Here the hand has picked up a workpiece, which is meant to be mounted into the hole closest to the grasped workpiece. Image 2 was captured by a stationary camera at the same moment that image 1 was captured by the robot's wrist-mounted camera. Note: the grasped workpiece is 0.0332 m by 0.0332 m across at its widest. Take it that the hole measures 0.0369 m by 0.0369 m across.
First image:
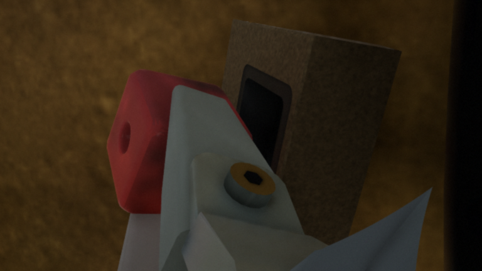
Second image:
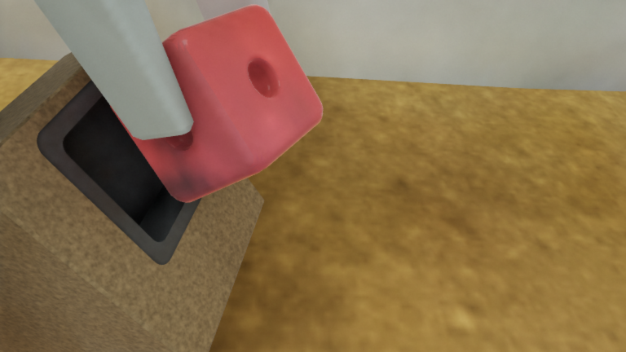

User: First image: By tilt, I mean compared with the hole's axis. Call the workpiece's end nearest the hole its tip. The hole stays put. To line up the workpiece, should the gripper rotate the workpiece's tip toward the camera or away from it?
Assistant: Rotate the tip 13° toward the camera.

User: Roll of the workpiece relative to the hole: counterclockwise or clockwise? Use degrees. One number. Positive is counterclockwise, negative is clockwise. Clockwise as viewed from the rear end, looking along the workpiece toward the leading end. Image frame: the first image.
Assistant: -18

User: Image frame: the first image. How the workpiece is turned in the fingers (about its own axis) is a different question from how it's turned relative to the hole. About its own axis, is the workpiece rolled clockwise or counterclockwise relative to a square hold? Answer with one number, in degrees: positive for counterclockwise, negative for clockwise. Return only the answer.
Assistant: -2

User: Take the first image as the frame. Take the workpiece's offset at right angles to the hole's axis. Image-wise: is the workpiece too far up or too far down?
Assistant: Too far down

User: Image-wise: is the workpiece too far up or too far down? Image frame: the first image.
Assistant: Too far down

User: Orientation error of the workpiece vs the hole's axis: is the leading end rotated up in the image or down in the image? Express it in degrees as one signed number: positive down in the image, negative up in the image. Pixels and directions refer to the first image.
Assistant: 3

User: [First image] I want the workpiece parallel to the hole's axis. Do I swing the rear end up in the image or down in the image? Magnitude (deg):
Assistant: Down, 3°

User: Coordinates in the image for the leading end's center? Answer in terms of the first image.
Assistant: [220, 148]

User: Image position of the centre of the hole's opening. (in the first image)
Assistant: [253, 137]

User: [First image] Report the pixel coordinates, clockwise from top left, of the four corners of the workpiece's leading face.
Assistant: [222, 84], [259, 141], [217, 216], [190, 154]

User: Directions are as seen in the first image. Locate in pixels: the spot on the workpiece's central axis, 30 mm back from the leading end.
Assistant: [134, 138]

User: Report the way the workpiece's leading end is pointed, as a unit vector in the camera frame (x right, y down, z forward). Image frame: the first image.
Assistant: [0.83, 0.12, 0.54]

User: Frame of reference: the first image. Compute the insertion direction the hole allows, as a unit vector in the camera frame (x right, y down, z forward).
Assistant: [0.94, 0.07, 0.34]

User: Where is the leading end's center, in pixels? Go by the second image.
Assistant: [182, 128]

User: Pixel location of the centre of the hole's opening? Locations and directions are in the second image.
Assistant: [146, 152]

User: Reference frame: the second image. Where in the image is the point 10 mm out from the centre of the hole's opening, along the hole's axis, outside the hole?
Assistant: [173, 143]

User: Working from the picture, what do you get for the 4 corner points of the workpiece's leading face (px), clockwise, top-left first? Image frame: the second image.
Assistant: [98, 95], [188, 57], [248, 153], [175, 208]

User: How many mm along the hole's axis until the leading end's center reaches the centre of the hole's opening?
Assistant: 11.7 mm

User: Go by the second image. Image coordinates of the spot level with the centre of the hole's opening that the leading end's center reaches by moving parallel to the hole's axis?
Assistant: [151, 139]

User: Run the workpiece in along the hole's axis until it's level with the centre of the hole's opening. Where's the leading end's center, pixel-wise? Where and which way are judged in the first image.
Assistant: [251, 150]
